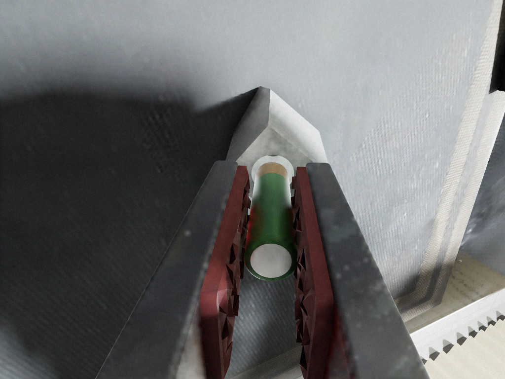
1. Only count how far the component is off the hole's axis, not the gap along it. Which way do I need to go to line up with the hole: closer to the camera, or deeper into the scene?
Deeper into the scene.

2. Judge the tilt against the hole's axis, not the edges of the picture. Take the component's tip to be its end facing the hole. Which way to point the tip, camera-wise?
Toward the camera.

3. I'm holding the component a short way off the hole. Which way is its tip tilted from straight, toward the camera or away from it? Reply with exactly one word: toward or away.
away
